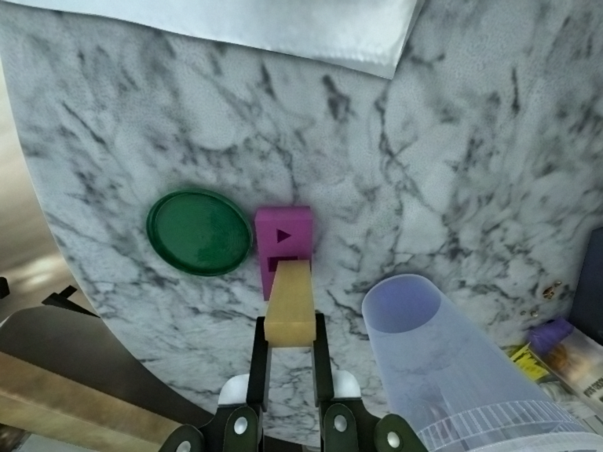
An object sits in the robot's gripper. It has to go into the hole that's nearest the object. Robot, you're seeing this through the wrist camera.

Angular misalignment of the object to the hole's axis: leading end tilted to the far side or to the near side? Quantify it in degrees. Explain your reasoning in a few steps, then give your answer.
If it were straight, the object would be seen about 40° from end-on
It's seen about 26° from end-on
Its tail end leans 40 - 26 = 14° to the near side, so its leading end points to the far side
Answer: far side, 14°
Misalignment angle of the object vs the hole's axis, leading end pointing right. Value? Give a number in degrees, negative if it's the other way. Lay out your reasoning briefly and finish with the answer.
Leading end at (294, 268)
50 mm back along its center line: (292, 305)
If it were straight, that would be at (296, 320)
The difference has a component of 4.5 px left
At about 1.64 px/mm, that's 4.5 / 1.64 = 2.7 mm
Its tail end leans asin(2.7 / 50) = 3° that way, so its leading end points right
Answer: 3
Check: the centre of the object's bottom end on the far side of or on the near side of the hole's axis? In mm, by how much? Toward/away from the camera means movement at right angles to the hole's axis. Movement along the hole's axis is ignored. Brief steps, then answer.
Leading end at (294, 268), hole at (283, 264)
Gap along the axis ≈ 5.4 mm
Pushed straight in, it lands at (293, 264)
Its miss has a component of 0.2 px to the far side
Scale that way ≈ 0.94 px/mm
Offset = 0.2 / 0.94 = 0.2 mm
Answer: far side, 0.2 mm
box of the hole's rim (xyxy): [267, 256, 298, 272]
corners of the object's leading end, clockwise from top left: (278, 260), (309, 259), (309, 275), (279, 276)
